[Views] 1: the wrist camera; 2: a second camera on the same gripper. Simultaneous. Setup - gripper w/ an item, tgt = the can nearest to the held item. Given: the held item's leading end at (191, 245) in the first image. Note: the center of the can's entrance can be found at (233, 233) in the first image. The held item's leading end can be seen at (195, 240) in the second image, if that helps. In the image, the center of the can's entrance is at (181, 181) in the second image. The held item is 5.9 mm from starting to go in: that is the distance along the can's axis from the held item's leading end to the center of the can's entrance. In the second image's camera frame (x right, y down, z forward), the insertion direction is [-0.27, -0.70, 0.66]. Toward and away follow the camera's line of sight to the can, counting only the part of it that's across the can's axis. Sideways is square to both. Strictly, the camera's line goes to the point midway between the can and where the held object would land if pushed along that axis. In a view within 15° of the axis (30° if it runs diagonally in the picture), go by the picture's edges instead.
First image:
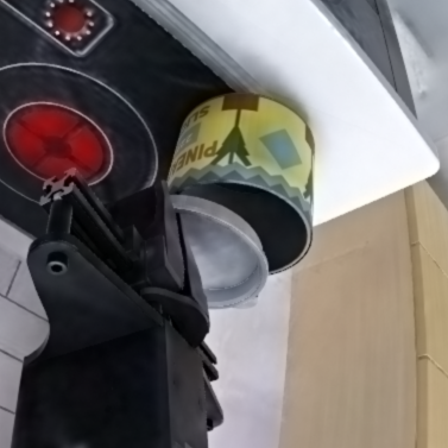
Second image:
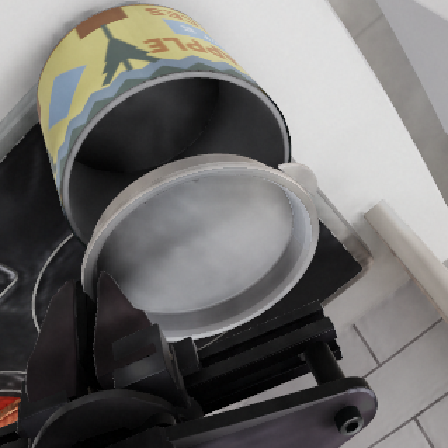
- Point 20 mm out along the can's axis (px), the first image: (227, 274)
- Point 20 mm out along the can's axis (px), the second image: (207, 229)
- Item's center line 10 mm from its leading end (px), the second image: (206, 267)
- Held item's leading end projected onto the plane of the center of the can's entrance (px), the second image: (188, 227)
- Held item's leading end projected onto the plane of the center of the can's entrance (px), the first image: (194, 233)
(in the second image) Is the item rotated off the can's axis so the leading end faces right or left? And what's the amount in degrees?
3 degrees right
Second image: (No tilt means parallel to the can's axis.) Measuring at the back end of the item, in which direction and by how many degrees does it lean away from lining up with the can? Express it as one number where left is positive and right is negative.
+3°
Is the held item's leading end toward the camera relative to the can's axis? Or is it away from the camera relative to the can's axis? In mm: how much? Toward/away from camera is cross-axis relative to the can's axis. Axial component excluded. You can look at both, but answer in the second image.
16.0 mm away
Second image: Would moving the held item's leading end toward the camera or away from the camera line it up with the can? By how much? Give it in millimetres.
16.0 mm toward
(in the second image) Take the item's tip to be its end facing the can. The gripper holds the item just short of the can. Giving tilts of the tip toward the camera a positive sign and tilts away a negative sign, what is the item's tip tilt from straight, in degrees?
+2°
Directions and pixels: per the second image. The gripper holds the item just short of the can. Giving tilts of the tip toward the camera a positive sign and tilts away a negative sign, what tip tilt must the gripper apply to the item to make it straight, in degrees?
-2°
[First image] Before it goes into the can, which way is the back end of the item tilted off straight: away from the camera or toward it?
The back end is tilted 2° toward the camera.
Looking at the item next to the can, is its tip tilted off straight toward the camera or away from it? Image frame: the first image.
Its tip is tilted off away from the camera.
